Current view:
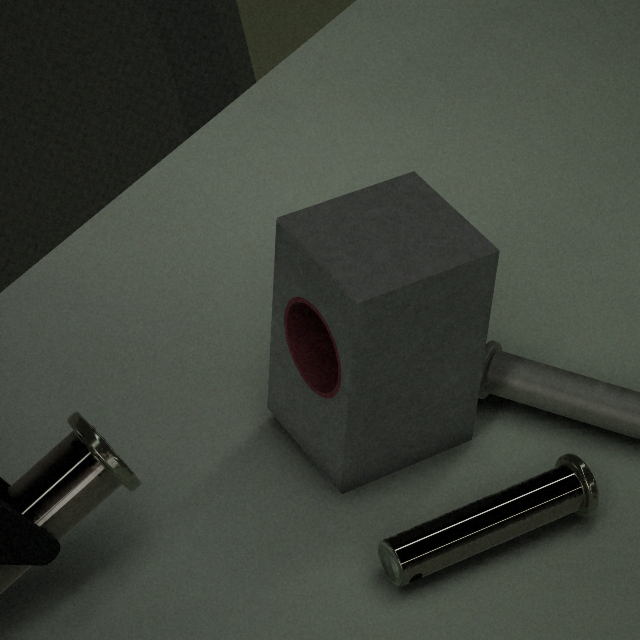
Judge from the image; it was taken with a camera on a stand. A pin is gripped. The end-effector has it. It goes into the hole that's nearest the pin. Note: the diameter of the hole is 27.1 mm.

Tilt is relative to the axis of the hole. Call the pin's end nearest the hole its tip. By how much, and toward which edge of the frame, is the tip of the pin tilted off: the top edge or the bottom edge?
21° toward the top edge

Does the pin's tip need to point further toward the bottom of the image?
Yes

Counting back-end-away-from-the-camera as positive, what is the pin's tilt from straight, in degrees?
20 degrees

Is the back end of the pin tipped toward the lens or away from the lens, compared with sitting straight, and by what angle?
Away from the lens, 20°

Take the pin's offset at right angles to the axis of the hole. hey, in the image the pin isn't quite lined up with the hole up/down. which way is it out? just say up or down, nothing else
down
